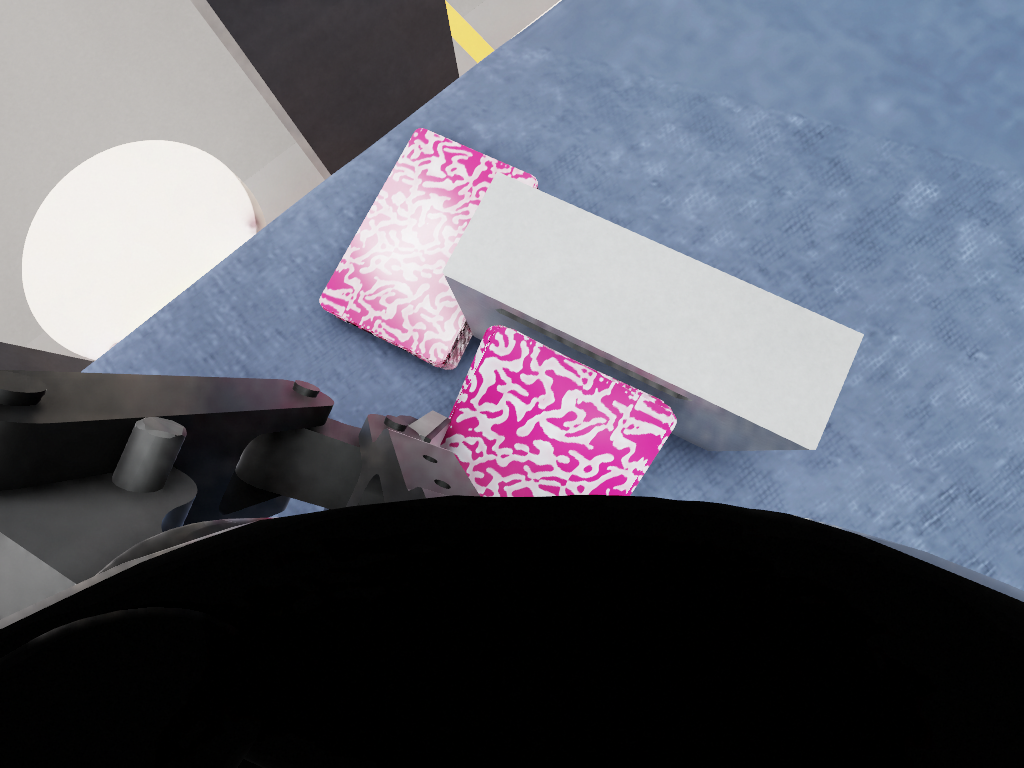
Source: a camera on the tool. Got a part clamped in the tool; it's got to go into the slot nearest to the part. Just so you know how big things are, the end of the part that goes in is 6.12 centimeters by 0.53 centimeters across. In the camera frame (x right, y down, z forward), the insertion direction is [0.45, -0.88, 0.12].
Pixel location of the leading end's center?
(586, 363)
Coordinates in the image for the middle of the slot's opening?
(590, 353)
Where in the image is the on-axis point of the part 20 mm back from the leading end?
(555, 422)
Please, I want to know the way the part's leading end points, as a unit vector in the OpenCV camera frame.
[0.42, -0.87, -0.25]
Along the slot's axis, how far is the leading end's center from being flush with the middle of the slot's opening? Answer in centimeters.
0.29 cm
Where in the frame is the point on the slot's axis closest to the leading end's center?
(585, 362)
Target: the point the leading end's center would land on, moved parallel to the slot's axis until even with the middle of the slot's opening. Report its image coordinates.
(591, 354)
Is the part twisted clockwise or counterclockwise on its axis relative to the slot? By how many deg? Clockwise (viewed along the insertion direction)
6.8° clockwise
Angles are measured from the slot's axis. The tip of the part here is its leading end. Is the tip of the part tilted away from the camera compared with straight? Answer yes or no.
no
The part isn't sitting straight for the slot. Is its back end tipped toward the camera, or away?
Away
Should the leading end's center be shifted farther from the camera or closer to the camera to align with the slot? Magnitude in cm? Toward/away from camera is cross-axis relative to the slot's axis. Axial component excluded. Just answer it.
0.05 cm closer
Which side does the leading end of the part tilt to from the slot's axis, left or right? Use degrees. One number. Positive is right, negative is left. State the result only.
1.5
